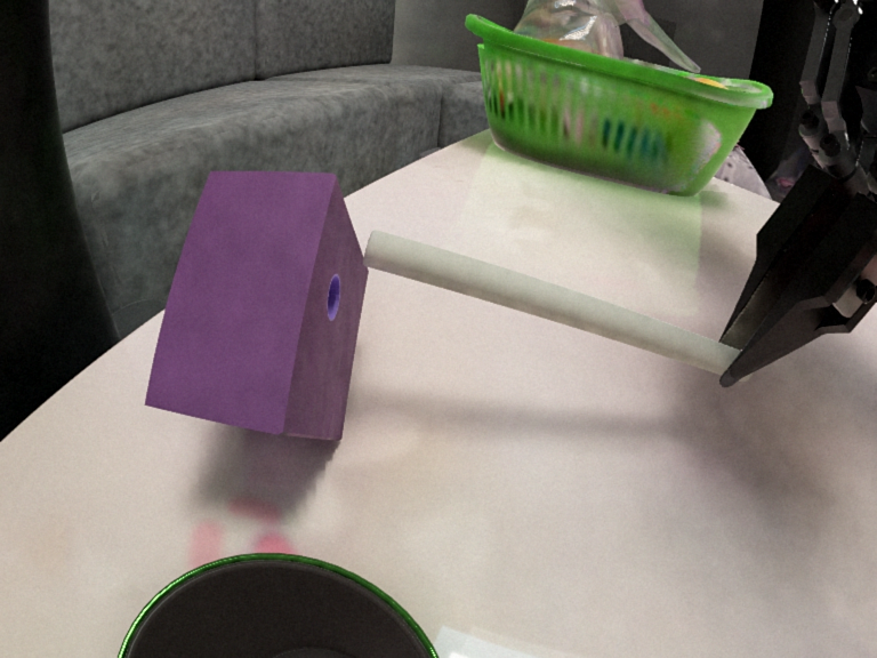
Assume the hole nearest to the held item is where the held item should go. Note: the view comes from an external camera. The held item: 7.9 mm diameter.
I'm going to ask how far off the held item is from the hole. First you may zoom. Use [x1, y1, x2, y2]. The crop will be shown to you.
[270, 150, 520, 400]
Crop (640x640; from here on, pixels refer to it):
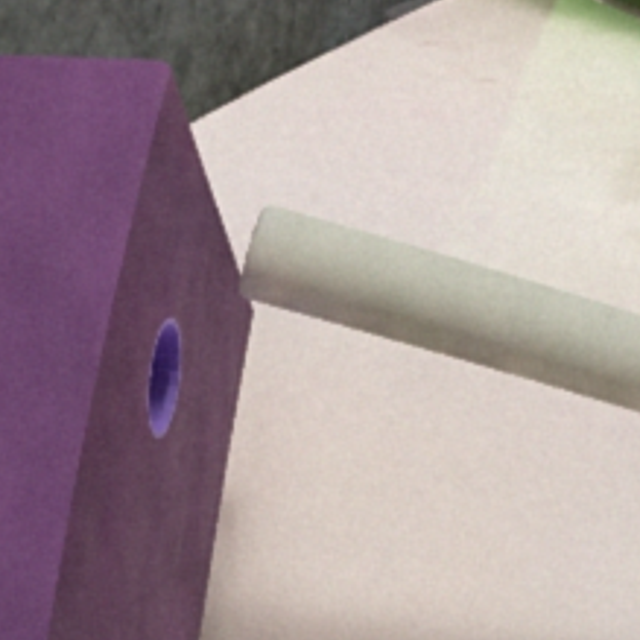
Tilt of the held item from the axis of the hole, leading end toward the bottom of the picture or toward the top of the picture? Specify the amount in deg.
Up, 10 degrees
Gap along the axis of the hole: 5.1 mm
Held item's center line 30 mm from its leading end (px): (600, 351)
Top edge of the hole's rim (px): (170, 322)
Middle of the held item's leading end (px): (251, 249)
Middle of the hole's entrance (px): (165, 377)
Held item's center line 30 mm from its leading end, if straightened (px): (619, 290)
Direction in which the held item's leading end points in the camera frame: [-0.96, -0.27, -0.11]
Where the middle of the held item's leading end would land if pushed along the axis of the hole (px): (190, 244)
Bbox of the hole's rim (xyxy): [149, 322, 179, 432]
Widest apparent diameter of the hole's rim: 111 px
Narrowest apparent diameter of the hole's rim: 28 px
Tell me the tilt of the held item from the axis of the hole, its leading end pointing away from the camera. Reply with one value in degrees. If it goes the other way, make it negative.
-6
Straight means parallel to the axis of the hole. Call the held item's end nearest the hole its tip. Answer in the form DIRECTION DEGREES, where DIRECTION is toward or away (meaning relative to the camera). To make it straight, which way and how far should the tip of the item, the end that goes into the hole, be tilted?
away 6
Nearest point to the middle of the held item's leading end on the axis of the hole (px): (227, 384)
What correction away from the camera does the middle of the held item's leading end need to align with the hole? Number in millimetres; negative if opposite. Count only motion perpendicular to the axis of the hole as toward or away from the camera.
-3.7
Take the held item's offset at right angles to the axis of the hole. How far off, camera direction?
3.7 mm too far from the camera.
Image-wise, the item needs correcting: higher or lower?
Lower
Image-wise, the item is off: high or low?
High
